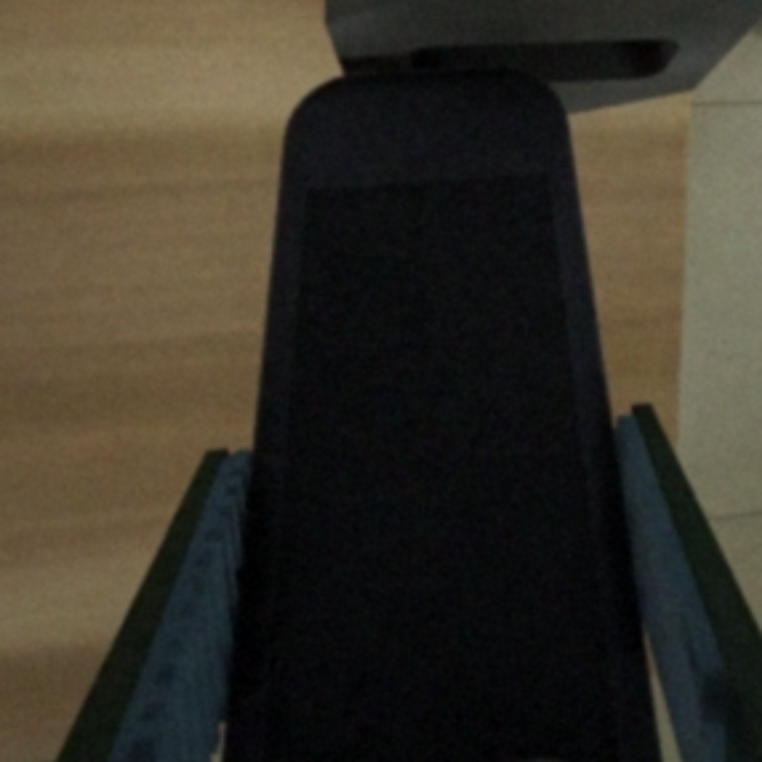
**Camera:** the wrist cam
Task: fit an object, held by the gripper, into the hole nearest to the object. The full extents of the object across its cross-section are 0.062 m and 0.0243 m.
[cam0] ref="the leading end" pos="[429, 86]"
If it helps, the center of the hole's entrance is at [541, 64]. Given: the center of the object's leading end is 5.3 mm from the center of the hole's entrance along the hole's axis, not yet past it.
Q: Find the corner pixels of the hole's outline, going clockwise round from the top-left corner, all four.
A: [401, 47], [688, 37], [657, 78], [406, 88]
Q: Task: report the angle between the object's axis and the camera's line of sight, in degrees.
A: 58 degrees
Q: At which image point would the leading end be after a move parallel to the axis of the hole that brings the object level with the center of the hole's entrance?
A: [428, 65]
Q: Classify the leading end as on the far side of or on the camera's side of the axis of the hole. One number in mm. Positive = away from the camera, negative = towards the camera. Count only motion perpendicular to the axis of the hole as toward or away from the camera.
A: -3.9
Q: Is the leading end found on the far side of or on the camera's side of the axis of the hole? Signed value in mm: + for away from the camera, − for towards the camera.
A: -3.9
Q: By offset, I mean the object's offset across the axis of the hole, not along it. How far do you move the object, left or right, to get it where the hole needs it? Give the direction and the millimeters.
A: 27.2 mm right
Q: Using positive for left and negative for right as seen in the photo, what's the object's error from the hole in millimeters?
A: +27.2 mm
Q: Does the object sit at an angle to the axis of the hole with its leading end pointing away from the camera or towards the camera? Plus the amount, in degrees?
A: Away, 13 degrees
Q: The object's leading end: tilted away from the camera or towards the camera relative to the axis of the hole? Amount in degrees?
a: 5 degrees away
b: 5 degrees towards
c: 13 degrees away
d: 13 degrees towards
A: c
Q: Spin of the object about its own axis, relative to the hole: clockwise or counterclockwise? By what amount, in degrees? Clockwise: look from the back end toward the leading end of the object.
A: Counterclockwise, 1 degree
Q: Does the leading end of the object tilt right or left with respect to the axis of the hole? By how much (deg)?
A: Left, 1 degree
